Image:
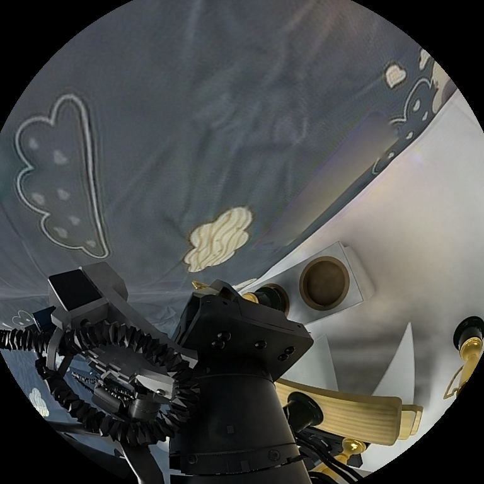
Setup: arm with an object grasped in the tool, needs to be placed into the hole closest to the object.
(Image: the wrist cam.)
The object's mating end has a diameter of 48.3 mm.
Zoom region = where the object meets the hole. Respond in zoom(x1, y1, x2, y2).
zoom(230, 270, 330, 370)
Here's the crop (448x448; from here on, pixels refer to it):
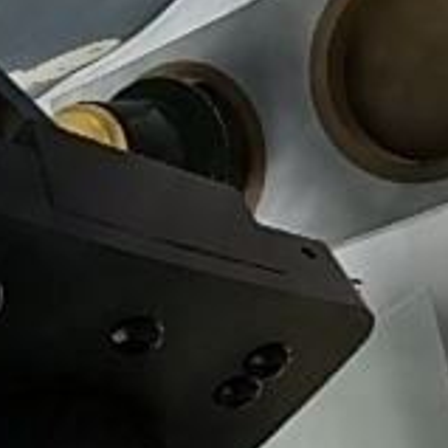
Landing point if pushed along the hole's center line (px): (186, 161)
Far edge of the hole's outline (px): (108, 160)
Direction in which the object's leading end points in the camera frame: [0.68, 0.27, 0.68]
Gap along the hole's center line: 15 mm
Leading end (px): (155, 160)
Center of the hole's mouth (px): (174, 163)

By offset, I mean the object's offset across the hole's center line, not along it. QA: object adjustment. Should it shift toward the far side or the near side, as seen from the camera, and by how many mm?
Far side, 4 mm

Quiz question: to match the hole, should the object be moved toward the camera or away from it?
Away from it
